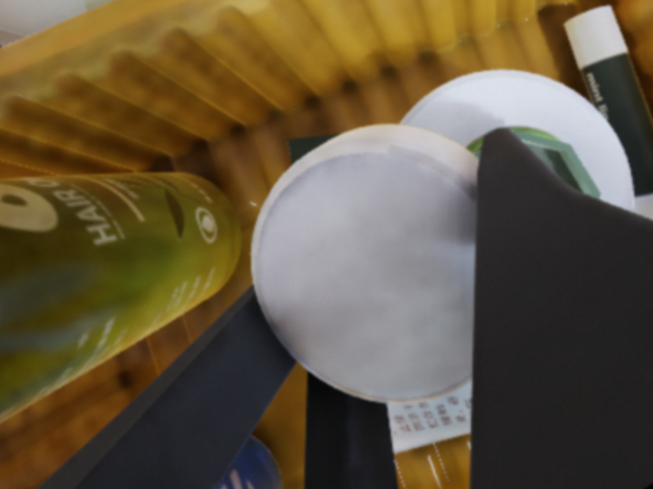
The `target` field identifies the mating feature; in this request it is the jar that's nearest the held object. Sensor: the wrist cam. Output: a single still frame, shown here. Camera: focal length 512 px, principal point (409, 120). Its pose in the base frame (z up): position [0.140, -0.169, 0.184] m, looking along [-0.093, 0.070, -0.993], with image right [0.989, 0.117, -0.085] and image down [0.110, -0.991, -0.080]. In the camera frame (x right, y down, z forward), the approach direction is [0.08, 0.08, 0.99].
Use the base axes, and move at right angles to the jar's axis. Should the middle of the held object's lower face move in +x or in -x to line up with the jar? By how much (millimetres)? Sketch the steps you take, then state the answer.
Move right ≈ 20.5 mm, along [0.99, 0.12, 0.00]
Move down in the image ≈ -3.2 mm, along [0.12, -0.99, 0.00]
x: 20.5 × 0.99 + -3.2 × 0.12 = 19.9 mm
=> +x, 19.9 mm

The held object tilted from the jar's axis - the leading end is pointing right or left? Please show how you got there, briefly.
Leading end at (396, 245)
10 mm back along its center line: (374, 280)
If it were straight, that would be at (386, 260)
The difference has a component of 12.2 px left
At about 9.07 px/mm, that's 12.2 / 9.07 = 1.3 mm
Its back end leans asin(1.3 / 10) = 7° that way, so its leading end points right
=> right

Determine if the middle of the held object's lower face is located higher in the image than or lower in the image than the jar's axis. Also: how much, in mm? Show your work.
Leading end at (396, 245), jar at (526, 203)
Gap along the axis ≈ 28.6 mm
Pushed straight on, it lands at (413, 220)
Its miss has a component of 17.8 px down in the image
Scale that way ≈ 5.53 px/mm
Offset = 17.8 / 5.53 = 3.2 mm
=> lower, 3.2 mm

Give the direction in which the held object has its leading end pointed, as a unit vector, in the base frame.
[0.11, 0.24, -0.97]

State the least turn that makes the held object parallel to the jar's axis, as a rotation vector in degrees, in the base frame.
[-14, 6, 0]

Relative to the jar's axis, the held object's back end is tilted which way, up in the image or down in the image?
down

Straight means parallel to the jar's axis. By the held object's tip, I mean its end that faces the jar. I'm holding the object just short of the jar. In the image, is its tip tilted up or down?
Up

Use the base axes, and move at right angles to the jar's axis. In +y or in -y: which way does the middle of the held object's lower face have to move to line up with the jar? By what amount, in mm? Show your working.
Move right ≈ 20.5 mm, along [0.99, 0.12, 0.00]
Move down in the image ≈ -3.2 mm, along [0.12, -0.99, 0.00]
y: 20.5 × 0.12 + -3.2 × -0.99 = 5.6 mm
=> +y, 5.6 mm

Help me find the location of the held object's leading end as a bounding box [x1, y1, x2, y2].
[281, 123, 523, 361]

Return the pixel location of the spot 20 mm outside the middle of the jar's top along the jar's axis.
(546, 214)

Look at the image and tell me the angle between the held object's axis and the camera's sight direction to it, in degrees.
26°

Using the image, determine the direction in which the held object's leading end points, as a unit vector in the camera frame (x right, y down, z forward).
[0.22, -0.15, 0.97]
